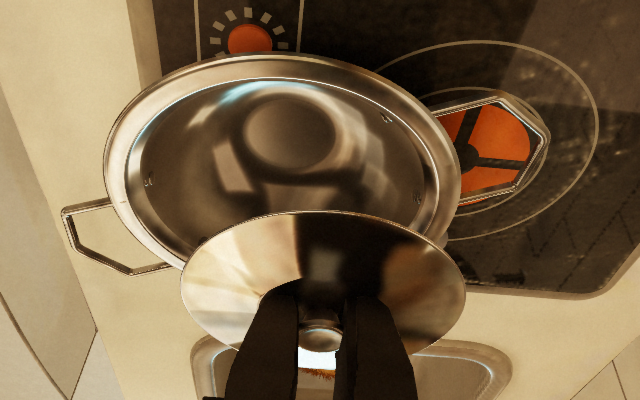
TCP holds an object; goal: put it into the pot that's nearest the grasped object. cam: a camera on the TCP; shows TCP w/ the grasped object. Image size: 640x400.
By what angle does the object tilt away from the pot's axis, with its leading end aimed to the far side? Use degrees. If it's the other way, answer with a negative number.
+0.8
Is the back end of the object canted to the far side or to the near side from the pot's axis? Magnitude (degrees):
0.8 degrees to the near side
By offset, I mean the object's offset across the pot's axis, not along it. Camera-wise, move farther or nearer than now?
Nearer
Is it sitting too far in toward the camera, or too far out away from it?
Too far out away from it
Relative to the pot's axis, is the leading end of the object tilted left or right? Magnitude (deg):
1.1 degrees right
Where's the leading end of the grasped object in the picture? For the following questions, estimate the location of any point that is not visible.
[322, 302]
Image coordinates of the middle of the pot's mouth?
[284, 203]
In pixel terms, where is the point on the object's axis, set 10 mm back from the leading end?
[320, 332]
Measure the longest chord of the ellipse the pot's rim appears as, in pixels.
306
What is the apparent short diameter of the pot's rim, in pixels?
204
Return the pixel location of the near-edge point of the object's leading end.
[331, 208]
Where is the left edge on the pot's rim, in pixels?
[132, 195]
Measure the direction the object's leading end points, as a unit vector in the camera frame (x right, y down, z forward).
[0.04, -0.74, 0.68]
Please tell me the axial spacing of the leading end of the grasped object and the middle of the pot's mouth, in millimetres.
20.9
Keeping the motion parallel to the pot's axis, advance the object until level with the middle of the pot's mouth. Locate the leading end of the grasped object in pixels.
[323, 245]
